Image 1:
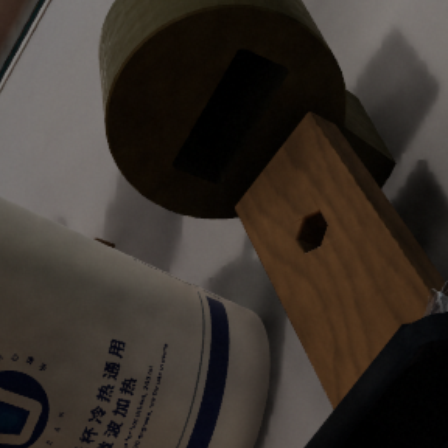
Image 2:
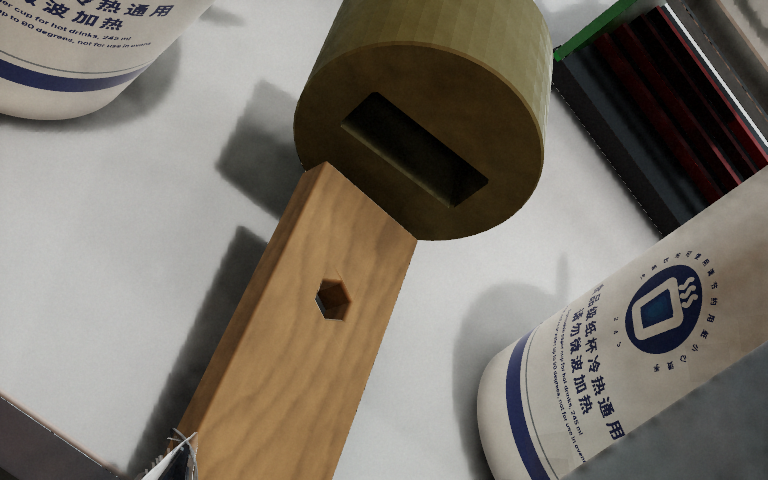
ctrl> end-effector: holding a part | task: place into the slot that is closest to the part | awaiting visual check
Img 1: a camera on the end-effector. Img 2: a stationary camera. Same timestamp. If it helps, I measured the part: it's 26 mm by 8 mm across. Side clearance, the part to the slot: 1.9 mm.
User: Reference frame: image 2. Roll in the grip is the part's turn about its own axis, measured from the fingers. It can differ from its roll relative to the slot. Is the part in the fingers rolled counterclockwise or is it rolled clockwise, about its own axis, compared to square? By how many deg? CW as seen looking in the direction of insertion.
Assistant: 5° clockwise
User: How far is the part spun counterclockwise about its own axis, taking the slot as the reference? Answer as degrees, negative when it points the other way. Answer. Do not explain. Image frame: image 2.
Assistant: -7
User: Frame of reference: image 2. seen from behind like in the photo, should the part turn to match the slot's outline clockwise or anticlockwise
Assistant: anticlockwise
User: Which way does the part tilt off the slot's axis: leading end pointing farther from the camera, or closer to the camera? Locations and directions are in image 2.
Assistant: Closer
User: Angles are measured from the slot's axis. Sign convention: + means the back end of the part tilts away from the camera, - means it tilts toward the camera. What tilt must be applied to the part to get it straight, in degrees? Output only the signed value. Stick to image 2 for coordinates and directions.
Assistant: -8
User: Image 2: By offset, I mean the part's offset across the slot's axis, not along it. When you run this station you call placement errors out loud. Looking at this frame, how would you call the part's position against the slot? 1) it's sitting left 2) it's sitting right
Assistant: 1
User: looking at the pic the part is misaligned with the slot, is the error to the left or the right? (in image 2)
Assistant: to the left
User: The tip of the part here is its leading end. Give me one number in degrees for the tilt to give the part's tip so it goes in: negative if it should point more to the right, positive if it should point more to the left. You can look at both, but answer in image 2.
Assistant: +5°
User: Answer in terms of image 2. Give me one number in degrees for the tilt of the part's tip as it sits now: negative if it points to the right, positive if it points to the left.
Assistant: -5°
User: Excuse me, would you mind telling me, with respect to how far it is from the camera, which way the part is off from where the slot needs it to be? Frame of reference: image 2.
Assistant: Too far from the camera
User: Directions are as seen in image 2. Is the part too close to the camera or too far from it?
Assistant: Too far
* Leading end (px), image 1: (284,165)
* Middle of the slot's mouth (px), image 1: (230,118)
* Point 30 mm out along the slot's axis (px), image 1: (255,195)
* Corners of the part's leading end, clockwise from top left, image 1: (308,109), (336,124), (262,219), (232,207)
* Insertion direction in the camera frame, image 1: [-0.26, -0.44, 0.86]
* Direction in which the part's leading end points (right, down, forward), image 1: [-0.38, -0.51, 0.77]
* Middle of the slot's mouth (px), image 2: (415,153)
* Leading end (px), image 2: (362,206)
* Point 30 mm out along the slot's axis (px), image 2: (385,264)
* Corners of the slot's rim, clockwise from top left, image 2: (337,124), (374,89), (491,181), (451,209)
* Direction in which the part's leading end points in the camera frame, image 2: [0.30, -0.77, 0.57]
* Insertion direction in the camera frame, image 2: [0.19, -0.71, 0.68]
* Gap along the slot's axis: 8 mm
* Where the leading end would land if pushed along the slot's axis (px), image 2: (370,179)
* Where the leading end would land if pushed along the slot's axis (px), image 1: (276,146)
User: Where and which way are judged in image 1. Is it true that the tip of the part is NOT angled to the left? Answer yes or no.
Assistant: no
